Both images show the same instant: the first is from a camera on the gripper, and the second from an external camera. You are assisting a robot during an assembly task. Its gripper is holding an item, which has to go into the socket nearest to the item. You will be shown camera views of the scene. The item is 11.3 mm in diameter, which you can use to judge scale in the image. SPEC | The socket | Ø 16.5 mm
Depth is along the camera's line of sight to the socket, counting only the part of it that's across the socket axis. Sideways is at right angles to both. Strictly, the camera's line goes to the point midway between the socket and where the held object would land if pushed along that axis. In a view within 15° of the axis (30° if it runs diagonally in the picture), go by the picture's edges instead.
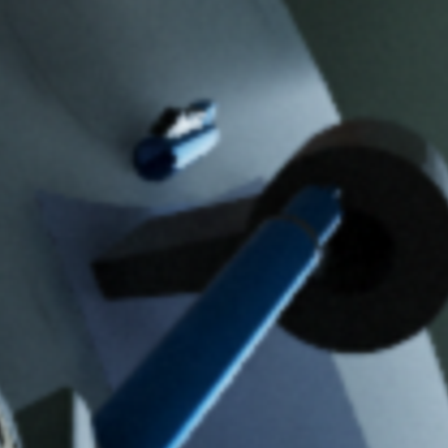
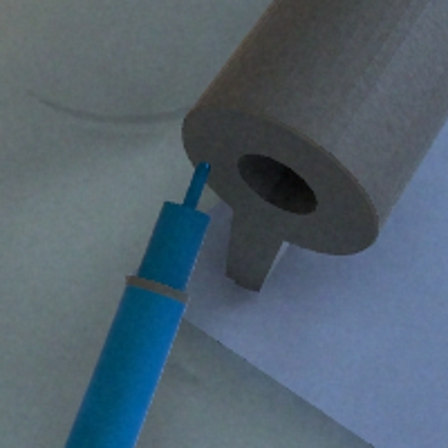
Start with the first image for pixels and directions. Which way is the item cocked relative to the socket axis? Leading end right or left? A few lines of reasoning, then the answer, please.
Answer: Leading end at (334, 188)
50 mm back along its center line: (221, 327)
If it were straight, that would be at (302, 249)
The difference has a component of 82.8 px left
At about 6.99 px/mm, that's 82.8 / 6.99 = 11.8 mm
Its rear end leans asin(11.8 / 50) = 14° that way, so its leading end points right
=> Right

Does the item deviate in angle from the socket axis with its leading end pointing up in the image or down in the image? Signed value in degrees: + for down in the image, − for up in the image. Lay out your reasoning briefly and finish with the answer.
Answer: Leading end at (334, 188)
50 mm back along its center line: (221, 327)
If it were straight, that would be at (302, 249)
The difference has a component of 88.7 px down in the image
At about 6.79 px/mm, that's 88.7 / 6.79 = 13.1 mm
Its rear end leans asin(13.1 / 50) = 15° that way, so its leading end points up in the image
=> -15

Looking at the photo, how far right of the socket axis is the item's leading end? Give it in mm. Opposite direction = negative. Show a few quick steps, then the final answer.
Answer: Leading end at (334, 188), socket at (349, 252)
Gap along the axis ≈ 2.9 mm
Pushed straight in, it lands at (335, 185)
Its miss has a component of 17.1 px left
Scale that way ≈ 5.38 px/mm
Offset = 17.1 / 5.38 = 3.2 mm
=> -3.2

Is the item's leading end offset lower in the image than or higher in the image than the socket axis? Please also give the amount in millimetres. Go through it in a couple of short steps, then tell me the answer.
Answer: Leading end at (334, 188), socket at (349, 252)
Gap along the axis ≈ 2.9 mm
Pushed straight in, it lands at (335, 185)
Its miss has a component of 66.4 px up in the image
Scale that way ≈ 5.23 px/mm
Offset = 66.4 / 5.23 = 12.7 mm
=> 12.7 mm higher
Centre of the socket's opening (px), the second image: (277, 184)
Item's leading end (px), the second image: (205, 161)
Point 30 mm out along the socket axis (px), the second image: (186, 320)
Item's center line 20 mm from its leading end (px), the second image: (166, 268)
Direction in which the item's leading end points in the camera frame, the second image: [0.30, -0.91, 0.30]
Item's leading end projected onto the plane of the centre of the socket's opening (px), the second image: (214, 149)
